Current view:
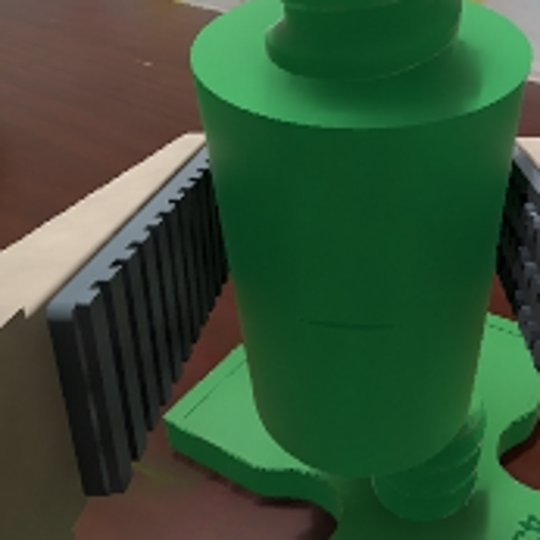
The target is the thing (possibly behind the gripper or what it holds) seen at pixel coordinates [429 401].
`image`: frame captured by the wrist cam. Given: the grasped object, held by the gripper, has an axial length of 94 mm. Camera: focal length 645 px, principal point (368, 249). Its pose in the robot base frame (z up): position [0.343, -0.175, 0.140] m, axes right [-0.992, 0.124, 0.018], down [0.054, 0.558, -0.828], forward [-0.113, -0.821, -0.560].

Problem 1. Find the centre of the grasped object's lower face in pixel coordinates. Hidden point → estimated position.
(363, 377)
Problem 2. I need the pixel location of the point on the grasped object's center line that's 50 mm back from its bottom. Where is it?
(362, 157)
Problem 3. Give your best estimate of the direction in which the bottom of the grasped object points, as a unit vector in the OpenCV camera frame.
[0.00, 0.75, 0.66]
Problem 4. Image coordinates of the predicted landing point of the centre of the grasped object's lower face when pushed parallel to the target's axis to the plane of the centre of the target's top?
(362, 417)
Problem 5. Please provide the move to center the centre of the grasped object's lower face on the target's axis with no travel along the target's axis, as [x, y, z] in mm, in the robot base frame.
[-14.6, -2.9, 0.0]
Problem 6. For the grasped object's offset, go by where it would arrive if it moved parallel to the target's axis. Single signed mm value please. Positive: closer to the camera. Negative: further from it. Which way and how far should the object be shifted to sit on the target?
-5.8
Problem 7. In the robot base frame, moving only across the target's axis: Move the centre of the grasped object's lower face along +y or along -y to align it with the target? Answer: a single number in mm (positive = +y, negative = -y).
-2.9
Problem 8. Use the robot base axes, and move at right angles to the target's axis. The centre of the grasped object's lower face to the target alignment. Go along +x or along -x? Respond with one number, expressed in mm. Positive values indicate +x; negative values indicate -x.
-14.6
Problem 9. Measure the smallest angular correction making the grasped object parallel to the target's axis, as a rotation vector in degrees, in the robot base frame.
[7, -2, 0]
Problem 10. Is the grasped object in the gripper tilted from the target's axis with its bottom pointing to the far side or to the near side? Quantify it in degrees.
Far side, 7.0 deg
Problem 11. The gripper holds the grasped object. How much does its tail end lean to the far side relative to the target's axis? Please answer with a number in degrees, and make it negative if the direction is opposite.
-7.0
